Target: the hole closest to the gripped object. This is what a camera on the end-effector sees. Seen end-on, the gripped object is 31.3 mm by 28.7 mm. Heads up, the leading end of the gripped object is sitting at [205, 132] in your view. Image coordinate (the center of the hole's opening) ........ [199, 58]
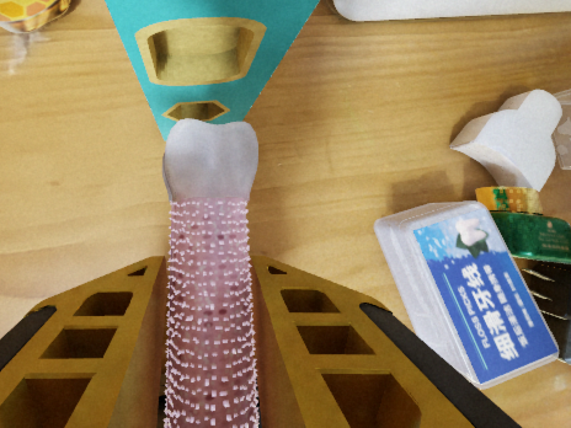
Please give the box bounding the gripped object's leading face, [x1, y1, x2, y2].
[169, 115, 253, 143]
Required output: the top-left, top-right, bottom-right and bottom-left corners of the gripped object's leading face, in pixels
[177, 115], [253, 120], [225, 143], [169, 141]
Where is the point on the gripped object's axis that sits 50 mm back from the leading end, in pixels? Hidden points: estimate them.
[207, 294]
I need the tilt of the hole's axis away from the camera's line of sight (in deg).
60 degrees
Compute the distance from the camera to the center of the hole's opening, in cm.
9.5 cm
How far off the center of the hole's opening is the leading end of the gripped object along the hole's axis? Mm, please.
25.2 mm
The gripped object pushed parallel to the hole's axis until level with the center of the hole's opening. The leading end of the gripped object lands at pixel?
[199, 67]
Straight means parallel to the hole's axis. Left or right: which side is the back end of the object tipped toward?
Left
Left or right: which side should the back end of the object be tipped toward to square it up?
Right
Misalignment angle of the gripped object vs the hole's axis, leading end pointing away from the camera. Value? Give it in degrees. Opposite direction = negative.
1
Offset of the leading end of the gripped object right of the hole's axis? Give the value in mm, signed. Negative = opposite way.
-0.4
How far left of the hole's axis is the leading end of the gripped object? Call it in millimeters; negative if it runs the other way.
0.4
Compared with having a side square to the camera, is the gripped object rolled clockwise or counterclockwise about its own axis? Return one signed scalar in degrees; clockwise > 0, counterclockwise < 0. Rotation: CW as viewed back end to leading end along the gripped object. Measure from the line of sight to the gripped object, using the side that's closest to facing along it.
12
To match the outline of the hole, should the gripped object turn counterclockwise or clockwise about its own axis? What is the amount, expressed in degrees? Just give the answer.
counterclockwise, 8 degrees
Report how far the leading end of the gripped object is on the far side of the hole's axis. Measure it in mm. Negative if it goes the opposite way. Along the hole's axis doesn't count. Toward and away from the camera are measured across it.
5.9
